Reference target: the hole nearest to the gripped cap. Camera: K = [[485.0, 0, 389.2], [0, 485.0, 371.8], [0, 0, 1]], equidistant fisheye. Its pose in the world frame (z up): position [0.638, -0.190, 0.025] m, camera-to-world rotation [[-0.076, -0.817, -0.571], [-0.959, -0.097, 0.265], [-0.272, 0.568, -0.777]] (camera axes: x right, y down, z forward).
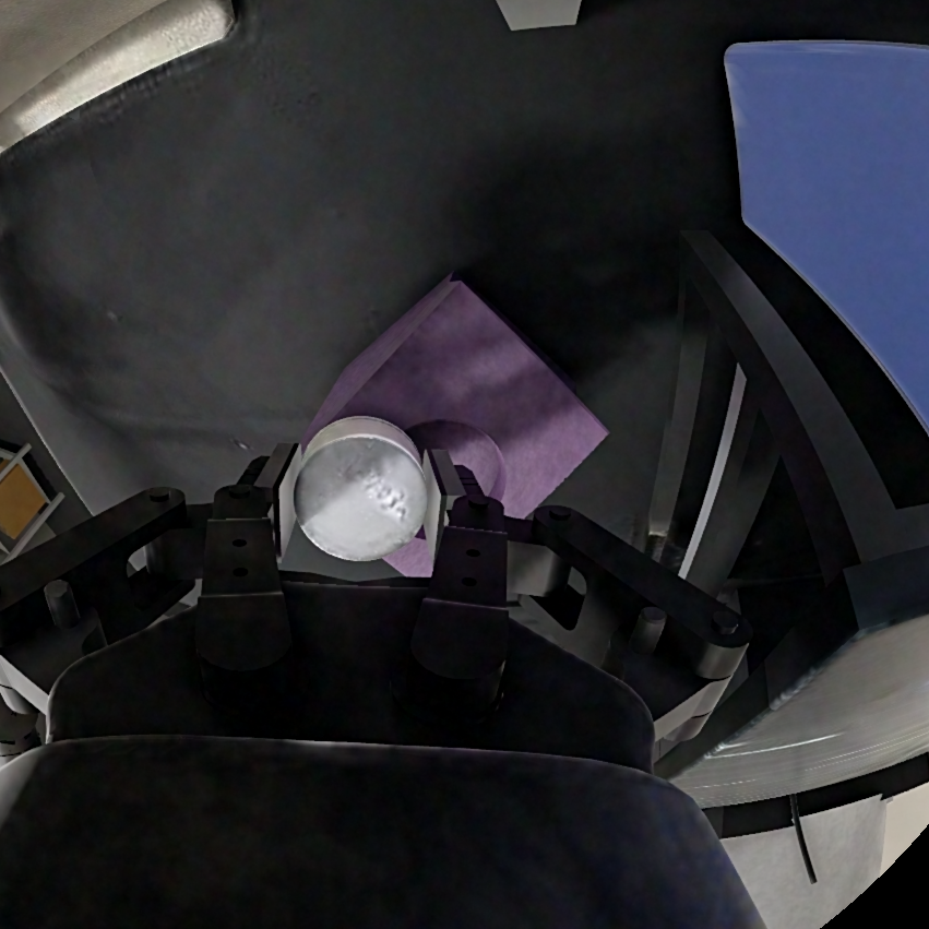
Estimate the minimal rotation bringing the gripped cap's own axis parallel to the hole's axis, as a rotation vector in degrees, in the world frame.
[-4, -4, 1]
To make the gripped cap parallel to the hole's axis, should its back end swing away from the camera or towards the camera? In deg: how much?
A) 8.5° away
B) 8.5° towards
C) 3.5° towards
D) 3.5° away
D
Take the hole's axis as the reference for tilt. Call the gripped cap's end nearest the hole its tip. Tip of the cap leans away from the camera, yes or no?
Yes
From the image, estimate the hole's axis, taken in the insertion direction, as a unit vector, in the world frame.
[-0.42, 0.27, -0.87]
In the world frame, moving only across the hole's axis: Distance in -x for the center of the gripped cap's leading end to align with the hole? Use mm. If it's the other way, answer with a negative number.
5.5
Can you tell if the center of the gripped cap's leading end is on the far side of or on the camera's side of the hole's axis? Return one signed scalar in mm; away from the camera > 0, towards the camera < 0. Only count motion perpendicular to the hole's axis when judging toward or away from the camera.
-4.9
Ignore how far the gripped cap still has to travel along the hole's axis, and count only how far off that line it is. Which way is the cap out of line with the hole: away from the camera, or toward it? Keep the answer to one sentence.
It is out of line toward the camera.
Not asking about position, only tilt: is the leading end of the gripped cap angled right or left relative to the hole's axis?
left
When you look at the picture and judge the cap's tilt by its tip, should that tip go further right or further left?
The tip should go further right.
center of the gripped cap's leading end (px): (361, 476)
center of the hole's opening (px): (441, 483)
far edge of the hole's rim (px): (440, 540)
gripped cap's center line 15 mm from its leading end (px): (361, 492)
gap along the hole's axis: 3.6 mm
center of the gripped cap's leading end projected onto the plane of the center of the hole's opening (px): (362, 472)
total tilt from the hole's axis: 5.1°
